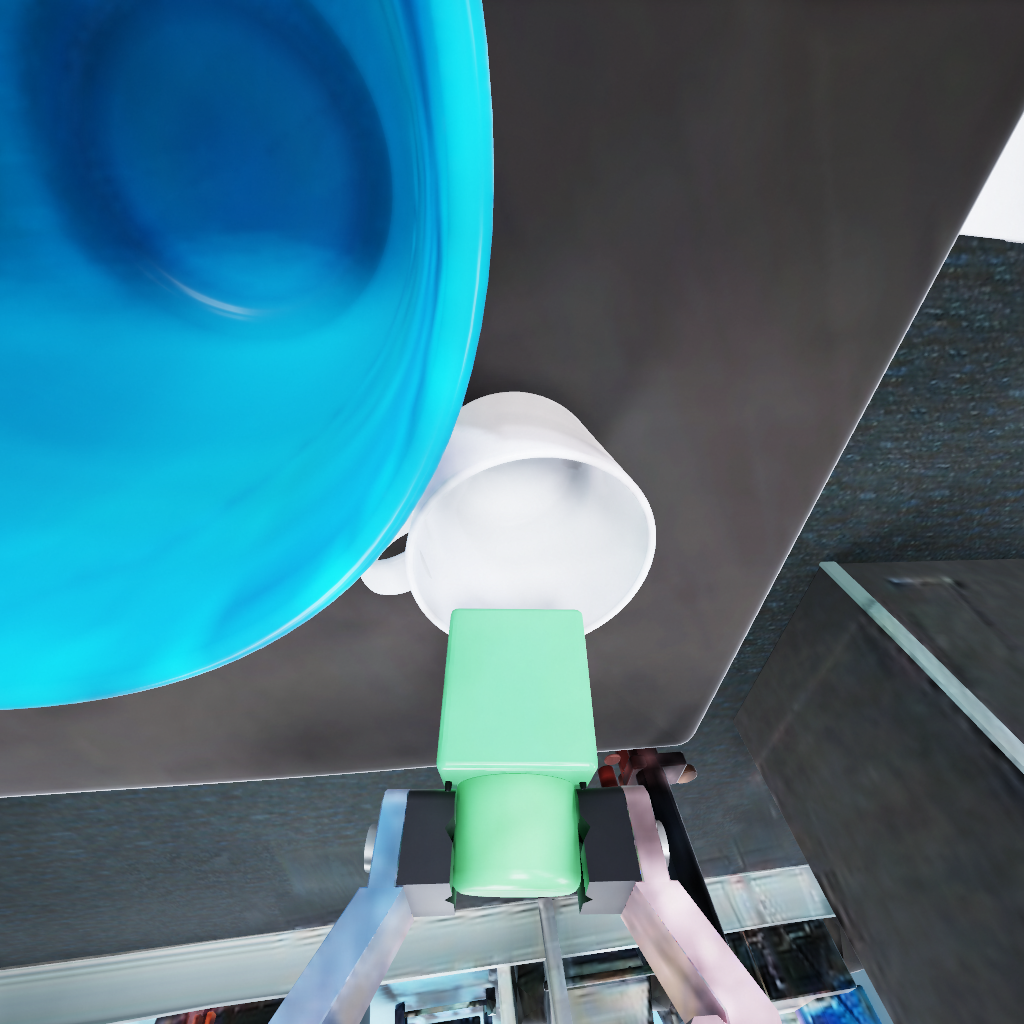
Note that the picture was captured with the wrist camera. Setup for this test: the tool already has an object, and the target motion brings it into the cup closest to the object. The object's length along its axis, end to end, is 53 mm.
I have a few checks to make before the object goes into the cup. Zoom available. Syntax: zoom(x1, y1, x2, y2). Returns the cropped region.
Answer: zoom(190, 380, 800, 990)
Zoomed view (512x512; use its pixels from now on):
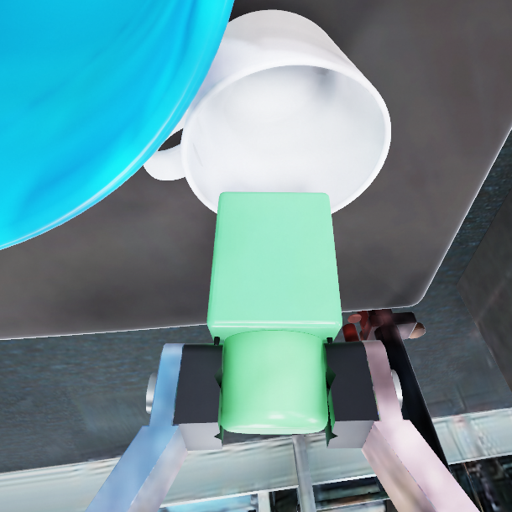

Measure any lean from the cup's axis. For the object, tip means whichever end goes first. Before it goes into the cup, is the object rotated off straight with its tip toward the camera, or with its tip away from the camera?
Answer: It's rotated with its tip toward the camera.

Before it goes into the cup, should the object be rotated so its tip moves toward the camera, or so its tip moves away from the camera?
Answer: It should be rotated so its tip moves away from the camera.

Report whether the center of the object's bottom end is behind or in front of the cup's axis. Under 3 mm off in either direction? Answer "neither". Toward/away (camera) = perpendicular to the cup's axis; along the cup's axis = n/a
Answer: behind

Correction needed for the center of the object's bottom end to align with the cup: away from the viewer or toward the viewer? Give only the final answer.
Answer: toward

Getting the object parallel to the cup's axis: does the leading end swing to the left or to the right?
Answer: left
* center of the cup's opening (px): (287, 154)
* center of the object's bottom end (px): (273, 215)
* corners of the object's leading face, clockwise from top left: (218, 189), (330, 190), (318, 237), (225, 236)
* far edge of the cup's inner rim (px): (298, 219)
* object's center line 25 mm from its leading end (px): (273, 300)
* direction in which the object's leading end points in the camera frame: [0.00, -0.76, 0.66]
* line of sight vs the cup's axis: 41.8°
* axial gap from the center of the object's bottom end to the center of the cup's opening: 5.5 mm
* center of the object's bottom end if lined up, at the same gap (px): (290, 166)
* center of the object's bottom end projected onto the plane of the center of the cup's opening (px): (271, 202)
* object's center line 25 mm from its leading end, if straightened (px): (285, 289)
